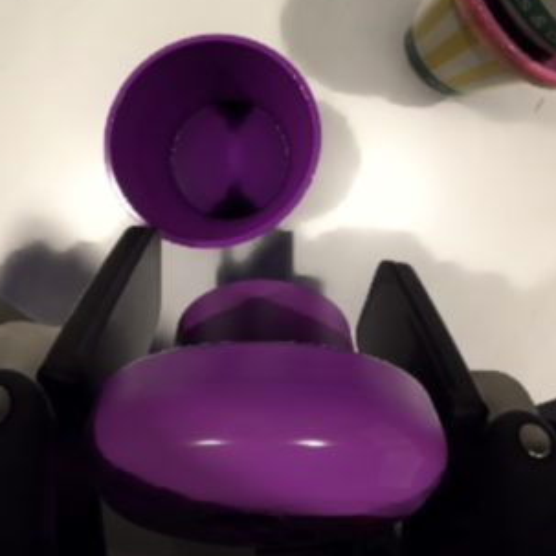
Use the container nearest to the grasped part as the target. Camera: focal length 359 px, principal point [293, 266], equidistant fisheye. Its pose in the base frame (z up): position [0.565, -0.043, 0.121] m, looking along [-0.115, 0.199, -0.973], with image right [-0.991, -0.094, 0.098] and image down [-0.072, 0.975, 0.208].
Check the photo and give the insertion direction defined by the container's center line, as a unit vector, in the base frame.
[0.00, 0.00, -1.00]
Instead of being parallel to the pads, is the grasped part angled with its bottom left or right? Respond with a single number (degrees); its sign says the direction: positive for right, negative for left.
-1
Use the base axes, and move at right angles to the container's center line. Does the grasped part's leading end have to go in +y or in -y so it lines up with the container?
-y
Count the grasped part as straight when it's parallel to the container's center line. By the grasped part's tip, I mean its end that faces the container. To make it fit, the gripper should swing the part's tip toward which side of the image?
Left
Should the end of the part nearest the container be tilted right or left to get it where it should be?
left
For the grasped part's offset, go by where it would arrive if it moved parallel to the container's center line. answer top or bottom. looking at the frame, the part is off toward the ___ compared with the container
bottom
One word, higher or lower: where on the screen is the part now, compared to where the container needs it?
lower
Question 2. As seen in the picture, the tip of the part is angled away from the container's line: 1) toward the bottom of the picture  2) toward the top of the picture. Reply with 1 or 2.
2
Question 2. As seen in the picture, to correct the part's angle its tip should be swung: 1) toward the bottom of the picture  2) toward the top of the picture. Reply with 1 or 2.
1
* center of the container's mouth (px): [208, 136]
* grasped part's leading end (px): [263, 346]
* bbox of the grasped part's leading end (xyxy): [176, 280, 350, 392]
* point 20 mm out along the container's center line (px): [187, 114]
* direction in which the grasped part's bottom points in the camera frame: [-0.05, -0.61, 0.79]
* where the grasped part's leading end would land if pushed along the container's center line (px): [262, 319]
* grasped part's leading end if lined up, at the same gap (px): [196, 124]
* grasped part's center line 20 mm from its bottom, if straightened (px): [267, 417]
